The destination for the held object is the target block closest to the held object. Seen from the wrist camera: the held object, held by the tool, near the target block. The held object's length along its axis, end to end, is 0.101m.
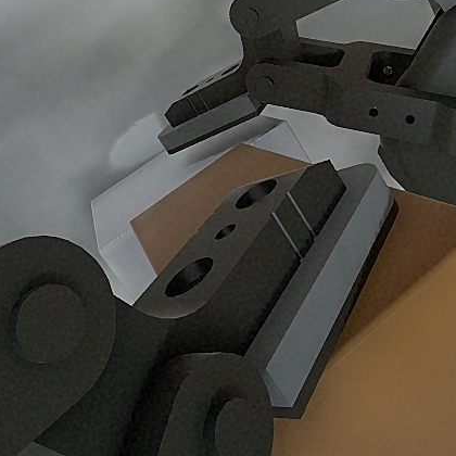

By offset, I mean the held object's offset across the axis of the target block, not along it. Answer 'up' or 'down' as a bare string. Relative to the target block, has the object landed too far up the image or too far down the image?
up
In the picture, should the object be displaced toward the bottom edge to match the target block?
Yes
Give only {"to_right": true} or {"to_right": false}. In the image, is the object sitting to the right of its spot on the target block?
{"to_right": false}
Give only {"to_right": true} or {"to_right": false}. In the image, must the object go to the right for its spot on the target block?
{"to_right": true}
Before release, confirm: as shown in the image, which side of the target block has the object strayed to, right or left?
Left
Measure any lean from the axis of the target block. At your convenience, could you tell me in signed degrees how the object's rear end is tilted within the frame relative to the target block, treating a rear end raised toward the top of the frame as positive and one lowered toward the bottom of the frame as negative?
+1.6°
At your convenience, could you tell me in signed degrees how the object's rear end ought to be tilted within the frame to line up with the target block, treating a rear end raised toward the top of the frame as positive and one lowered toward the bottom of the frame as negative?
-1.6°
